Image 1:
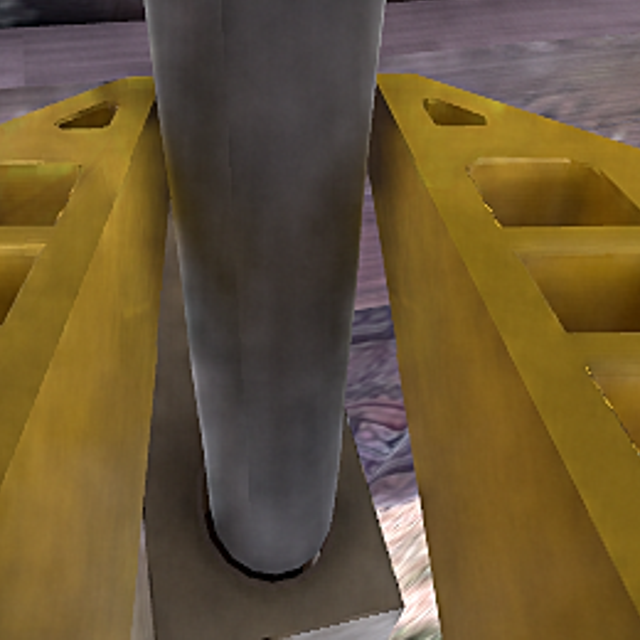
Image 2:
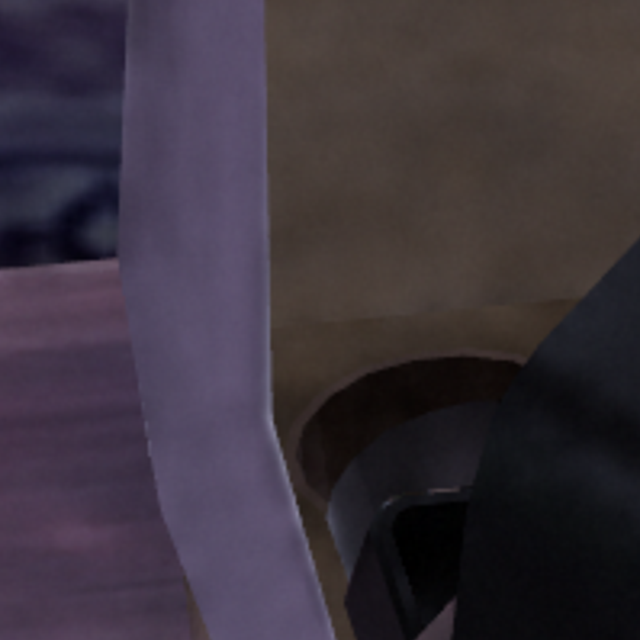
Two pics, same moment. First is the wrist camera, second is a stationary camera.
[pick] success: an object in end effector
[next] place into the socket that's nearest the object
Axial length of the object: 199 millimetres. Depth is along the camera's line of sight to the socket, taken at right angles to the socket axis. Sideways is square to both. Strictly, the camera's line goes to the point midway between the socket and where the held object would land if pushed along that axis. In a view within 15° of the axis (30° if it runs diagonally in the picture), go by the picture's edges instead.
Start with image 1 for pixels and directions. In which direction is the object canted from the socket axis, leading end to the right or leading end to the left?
Right

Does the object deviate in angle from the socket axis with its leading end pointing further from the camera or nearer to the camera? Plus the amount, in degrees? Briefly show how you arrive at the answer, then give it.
If it were straight, the object would be seen about 24° from end-on
It's seen about 17° from end-on
Its tail end leans 24 - 17 = 7° nearer to the camera, so its leading end points further from the camera
Answer: 7° further

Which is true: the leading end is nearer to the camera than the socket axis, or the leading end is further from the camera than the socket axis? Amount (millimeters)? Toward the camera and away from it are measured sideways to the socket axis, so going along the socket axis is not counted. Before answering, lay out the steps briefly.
Image 1: leading end at (271,492), socket at (266,497)
Image 2: leading end at (453,486), socket at (440,440)
Let g be the gap along the axis, d the offset away from image 1's camera, and s the offset to the right in image 1
s ≈ 0.5 mm
In image 1 it looks 1.0 mm out along the axis: 0.4 g + 0.92 d = 1.0
In image 2 it looks 4.1 mm out along the axis: 0.81 g + 0.45 d - 0.37 s = 4.1
Solving: g = 6.2 mm, d = -1.6 mm
Answer: 1.6 mm nearer

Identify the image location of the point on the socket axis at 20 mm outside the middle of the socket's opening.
(283,444)

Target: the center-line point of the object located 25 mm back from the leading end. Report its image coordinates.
(270,434)

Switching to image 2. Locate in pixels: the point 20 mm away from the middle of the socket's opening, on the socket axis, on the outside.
(467,626)

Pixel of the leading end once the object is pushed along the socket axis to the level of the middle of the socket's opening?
(445,429)

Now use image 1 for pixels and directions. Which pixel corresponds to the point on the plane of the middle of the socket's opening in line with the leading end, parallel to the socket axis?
(266,508)

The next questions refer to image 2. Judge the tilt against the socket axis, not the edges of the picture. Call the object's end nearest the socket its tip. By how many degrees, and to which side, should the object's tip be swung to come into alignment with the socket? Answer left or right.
10 degrees, right
